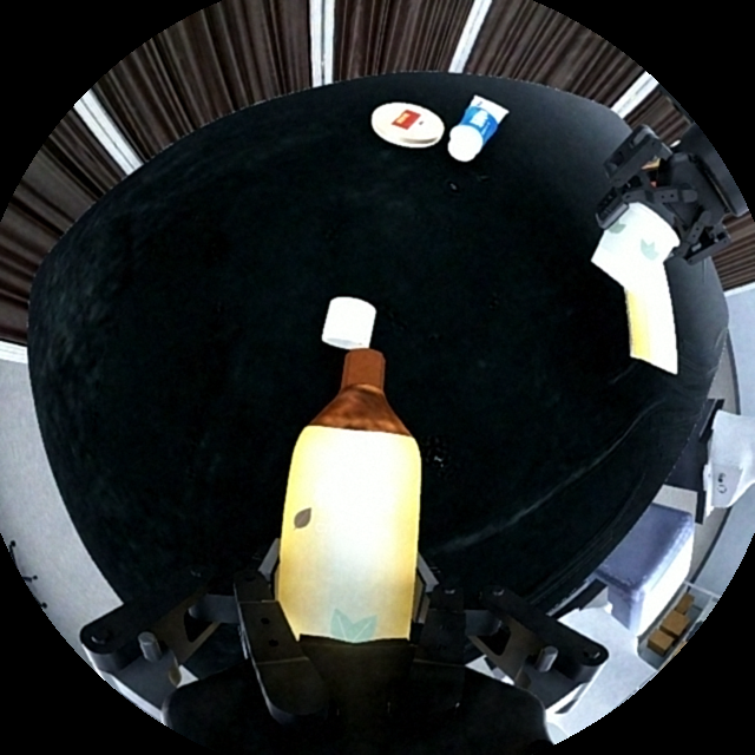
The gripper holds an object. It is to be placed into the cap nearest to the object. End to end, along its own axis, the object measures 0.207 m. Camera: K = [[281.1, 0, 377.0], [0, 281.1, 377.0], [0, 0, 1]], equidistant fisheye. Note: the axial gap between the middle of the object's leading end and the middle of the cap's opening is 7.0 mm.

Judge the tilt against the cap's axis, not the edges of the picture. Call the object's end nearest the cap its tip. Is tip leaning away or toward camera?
away

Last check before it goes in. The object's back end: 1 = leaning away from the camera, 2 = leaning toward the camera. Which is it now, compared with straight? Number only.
2

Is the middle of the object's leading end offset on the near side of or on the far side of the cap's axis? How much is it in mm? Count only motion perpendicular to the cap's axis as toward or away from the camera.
Can't tell exactly from this view: somewhere between 12.0 mm to the near side and 4.0 mm to the far side. I'd look again from closer, or from another side.

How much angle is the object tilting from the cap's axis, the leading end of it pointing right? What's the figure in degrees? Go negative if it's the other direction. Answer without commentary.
-4

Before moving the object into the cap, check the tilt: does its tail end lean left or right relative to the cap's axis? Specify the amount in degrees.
right, 4°

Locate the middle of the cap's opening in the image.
[344, 344]

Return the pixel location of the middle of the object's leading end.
[365, 357]

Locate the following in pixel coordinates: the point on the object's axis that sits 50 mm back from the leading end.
[357, 442]

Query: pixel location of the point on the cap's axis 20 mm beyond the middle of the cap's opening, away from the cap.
[338, 375]

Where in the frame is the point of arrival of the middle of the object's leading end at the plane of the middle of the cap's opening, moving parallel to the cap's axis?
[367, 346]

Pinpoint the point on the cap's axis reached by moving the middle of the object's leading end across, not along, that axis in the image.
[342, 355]

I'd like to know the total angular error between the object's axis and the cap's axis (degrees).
21°
